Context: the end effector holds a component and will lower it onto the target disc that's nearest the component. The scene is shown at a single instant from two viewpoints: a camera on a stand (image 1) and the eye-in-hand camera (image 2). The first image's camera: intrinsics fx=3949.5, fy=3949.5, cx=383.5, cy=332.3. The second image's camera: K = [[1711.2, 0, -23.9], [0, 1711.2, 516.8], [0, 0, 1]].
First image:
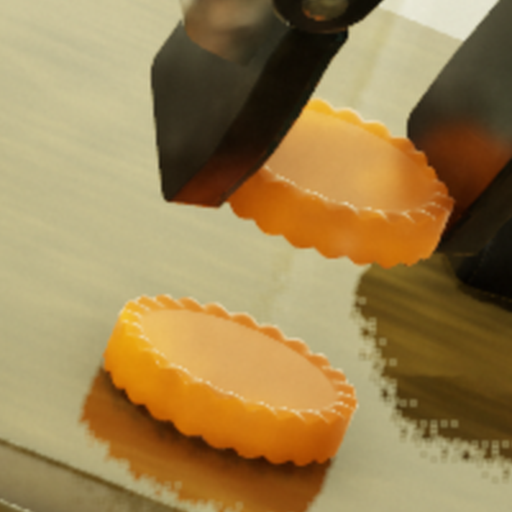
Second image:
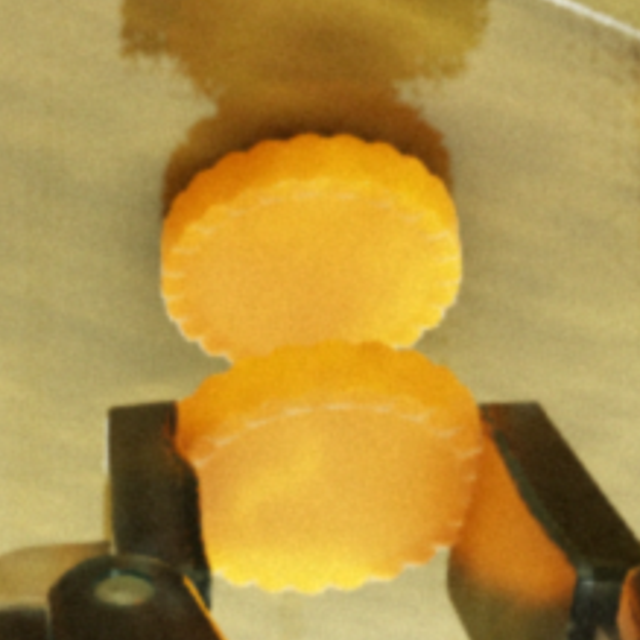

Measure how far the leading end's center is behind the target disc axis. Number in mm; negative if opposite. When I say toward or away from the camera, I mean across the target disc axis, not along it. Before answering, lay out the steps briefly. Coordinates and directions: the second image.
The second image: leading end at (316, 447), target disc at (309, 285)
The first image: leading end at (314, 201), target disc at (240, 354)
Let g be the gap along the axis, d the offset away from the second image's camera, and s the offset to the right in the second image
s ≈ 0.0 mm
In the second image it looks 16.0 mm out along the axis: 0.76 g + 0.65 d = 16.0
In the first image it looks 1.1 mm across the axis (right is positive): -0.59 d - 0.8 s = 1.1
Solving: g = 22.6 mm, d = -1.9 mm
So: -1.9

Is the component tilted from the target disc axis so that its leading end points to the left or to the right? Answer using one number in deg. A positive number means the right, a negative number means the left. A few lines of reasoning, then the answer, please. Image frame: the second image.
Leading end at (316, 447)
10 mm back along its center line: (328, 526)
If it were straight, that would be at (320, 531)
The difference has a component of 8.0 px to the right
At about 10.59 px/mm, that's 8.0 / 10.59 = 0.8 mm
Its tail end leans asin(0.8 / 10) = 5° that way, so its leading end points to the left
So: -5

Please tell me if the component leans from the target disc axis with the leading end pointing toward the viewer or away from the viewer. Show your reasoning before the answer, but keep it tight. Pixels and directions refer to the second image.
If it were straight, the component would be seen about 54° from end-on
It's seen about 51° from end-on
Its tail end leans 54 - 51 = 3° toward the viewer, so its leading end points away from the viewer
So: Away
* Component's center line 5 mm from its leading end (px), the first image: (328, 166)
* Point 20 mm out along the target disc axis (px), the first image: (300, 213)
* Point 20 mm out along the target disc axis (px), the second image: (316, 435)
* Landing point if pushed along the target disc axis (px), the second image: (308, 274)
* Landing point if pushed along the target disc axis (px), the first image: (247, 361)

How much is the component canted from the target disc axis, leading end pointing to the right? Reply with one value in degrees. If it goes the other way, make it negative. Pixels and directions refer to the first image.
1
